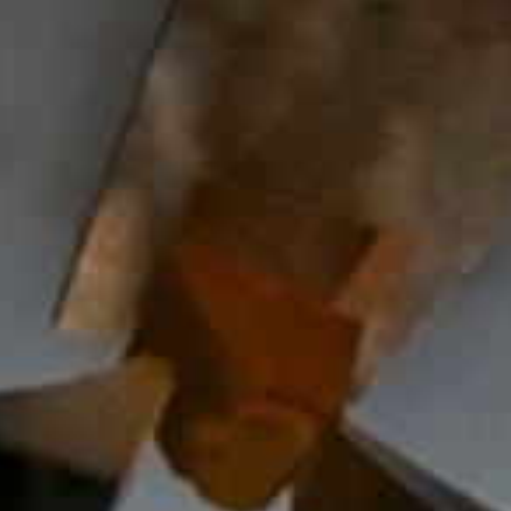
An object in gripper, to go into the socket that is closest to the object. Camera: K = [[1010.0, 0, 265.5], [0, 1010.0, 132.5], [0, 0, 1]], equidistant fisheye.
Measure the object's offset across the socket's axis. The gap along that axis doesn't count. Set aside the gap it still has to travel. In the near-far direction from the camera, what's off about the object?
It's too far from the camera.

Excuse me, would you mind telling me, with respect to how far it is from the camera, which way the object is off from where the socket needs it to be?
Too far from the camera

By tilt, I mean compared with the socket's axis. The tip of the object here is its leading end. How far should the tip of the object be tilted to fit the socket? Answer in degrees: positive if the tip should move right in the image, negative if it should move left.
-10°

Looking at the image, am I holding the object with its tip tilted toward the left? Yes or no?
No

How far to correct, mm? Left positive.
-4.6 mm

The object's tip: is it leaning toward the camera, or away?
away

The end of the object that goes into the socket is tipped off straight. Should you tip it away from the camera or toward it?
toward
